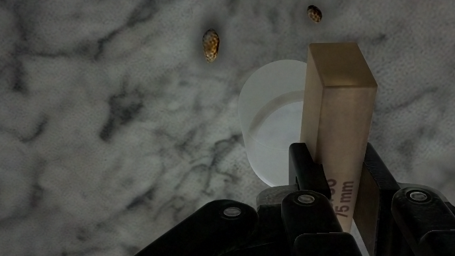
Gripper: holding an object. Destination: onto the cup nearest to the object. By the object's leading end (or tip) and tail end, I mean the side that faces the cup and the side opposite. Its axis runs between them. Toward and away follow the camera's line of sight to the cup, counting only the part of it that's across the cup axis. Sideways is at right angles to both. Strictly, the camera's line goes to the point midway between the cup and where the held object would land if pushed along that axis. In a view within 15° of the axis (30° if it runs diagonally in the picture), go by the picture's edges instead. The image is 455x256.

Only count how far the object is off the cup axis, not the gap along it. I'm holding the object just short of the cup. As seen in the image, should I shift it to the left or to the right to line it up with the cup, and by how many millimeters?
To the left, 6.6 mm

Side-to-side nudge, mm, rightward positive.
-6.6 mm

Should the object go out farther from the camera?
Yes

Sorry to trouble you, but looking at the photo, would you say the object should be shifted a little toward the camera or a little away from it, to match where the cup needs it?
away

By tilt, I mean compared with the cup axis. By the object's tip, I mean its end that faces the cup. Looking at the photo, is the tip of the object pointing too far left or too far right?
It's pointing too far right.

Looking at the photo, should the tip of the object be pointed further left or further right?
It should be pointed further left.

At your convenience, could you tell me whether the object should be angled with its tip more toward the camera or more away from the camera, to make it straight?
Away
